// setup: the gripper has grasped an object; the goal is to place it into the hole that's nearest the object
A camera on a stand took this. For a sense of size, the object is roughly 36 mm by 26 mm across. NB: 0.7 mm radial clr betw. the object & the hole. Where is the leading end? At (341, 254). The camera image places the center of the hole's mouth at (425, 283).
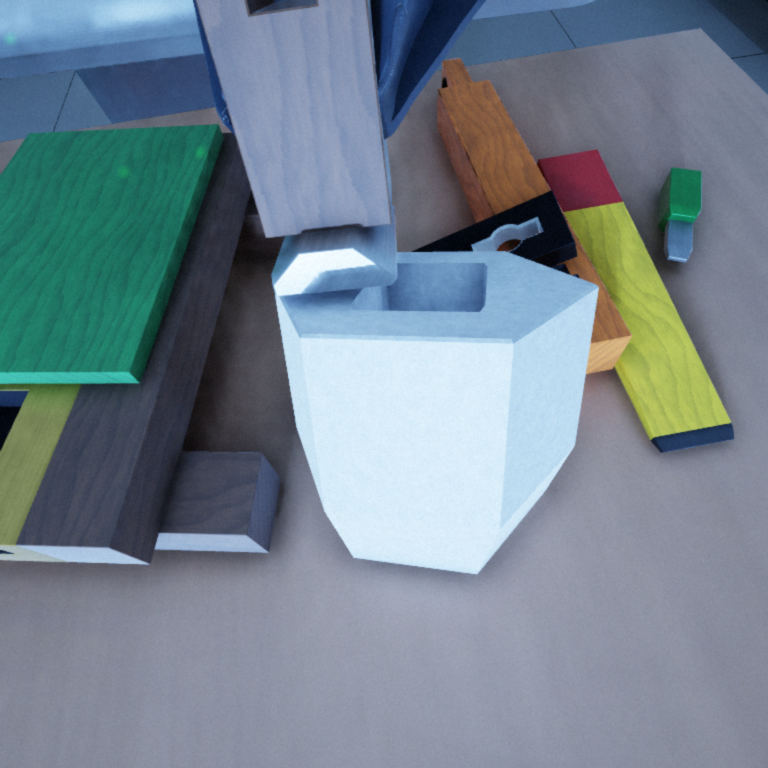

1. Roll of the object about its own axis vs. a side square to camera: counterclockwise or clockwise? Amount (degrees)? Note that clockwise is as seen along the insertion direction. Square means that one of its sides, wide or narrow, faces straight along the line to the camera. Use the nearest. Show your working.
Across its leading end, its midline runs from (286, 260) to (396, 248)
Square to the camera, that would run from (285, 264) to (395, 244)
So it's rolled about 9° clockwise
=> 9° clockwise

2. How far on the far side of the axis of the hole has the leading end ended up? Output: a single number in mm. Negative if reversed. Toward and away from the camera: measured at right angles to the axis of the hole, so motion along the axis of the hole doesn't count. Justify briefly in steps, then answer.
Leading end at (341, 254), hole at (425, 283)
Gap along the axis ≈ 6.5 mm
Pushed straight in, it lands at (343, 281)
Its miss has a component of 6.9 px farther from the camera
Scale that way ≈ 1.2 px/mm
Offset = 6.9 / 1.2 = 5.8 mm
=> 5.8

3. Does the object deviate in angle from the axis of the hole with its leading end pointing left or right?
Right

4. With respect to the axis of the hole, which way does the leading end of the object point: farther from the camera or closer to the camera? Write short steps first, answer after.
If it were straight, the object would be seen about 78° from end-on
It's seen about 64° from end-on
Its tail end leans 78 - 64 = 14° closer to the camera, so its leading end points farther from the camera
=> Farther

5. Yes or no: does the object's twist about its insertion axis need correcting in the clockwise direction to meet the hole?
Yes

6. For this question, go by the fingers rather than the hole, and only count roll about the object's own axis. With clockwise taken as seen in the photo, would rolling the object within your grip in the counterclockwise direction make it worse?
Yes

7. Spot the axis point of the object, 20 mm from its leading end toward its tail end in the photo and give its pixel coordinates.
(324, 165)

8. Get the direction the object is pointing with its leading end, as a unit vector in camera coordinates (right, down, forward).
[0.12, 0.74, 0.66]

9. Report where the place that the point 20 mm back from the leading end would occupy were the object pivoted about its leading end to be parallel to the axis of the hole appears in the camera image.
(332, 159)
